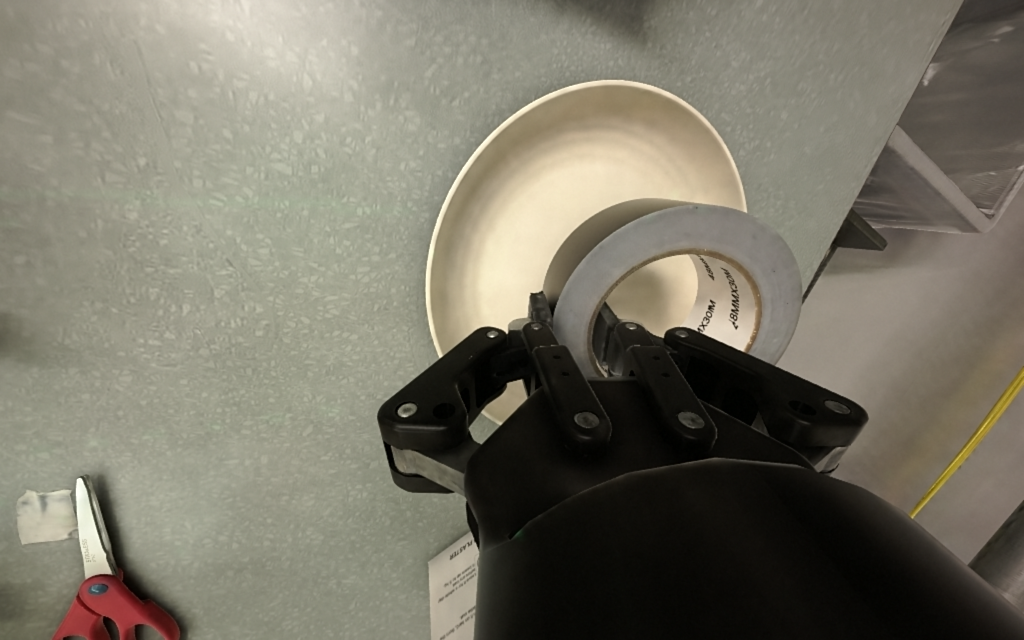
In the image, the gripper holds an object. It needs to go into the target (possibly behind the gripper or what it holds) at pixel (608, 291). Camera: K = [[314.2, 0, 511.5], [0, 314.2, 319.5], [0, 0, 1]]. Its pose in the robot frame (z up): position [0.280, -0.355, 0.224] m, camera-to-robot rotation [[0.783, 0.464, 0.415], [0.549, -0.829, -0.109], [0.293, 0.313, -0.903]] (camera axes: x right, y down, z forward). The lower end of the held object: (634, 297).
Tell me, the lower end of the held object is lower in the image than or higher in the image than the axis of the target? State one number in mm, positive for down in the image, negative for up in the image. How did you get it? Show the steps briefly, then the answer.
Leading end at (634, 297), target at (608, 291)
Gap along the axis ≈ 28.1 mm
Pushed straight in, it lands at (608, 287)
Its miss has a component of 3.9 px up in the image
Scale that way ≈ 1.45 px/mm
Offset = 3.9 / 1.45 = 2.7 mm
Answer: -2.7
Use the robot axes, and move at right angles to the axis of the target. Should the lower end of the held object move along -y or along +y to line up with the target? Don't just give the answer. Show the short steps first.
Move down in the image ≈ 2.7 mm, along [0.22, -0.97, 0.00]
Move farther from the camera ≈ 0.9 mm, along [0.97, 0.22, 0.00]
y: 2.7 × -0.97 + 0.9 × 0.22 = -2.4 mm
Answer: -y
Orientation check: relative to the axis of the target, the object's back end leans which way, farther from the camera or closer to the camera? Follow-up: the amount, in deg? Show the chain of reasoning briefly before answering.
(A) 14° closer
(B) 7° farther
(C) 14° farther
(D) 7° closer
Leading end at (634, 297)
30 mm back along its center line: (654, 316)
If it were straight, that would be at (670, 311)
The difference has a component of 10.1 px closer to the camera
At about 1.4 px/mm, that's 10.1 / 1.4 = 7.2 mm
Its back end leans asin(7.2 / 30) = 14° that way, so its leading end points farther from the camera
Answer: A
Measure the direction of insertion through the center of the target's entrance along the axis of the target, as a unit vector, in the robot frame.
[0.00, 0.00, -1.00]
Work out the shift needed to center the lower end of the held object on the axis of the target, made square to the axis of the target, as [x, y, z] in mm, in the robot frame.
[1.5, -2.4, 0.0]
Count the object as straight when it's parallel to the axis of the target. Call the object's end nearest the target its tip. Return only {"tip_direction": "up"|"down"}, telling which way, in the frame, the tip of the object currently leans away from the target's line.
{"tip_direction": "up"}
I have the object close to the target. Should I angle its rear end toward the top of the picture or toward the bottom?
Top
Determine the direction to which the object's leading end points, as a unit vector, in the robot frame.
[0.19, 0.24, -0.95]
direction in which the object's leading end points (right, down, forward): [0.00, -0.41, 0.91]
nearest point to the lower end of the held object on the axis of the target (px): (633, 301)
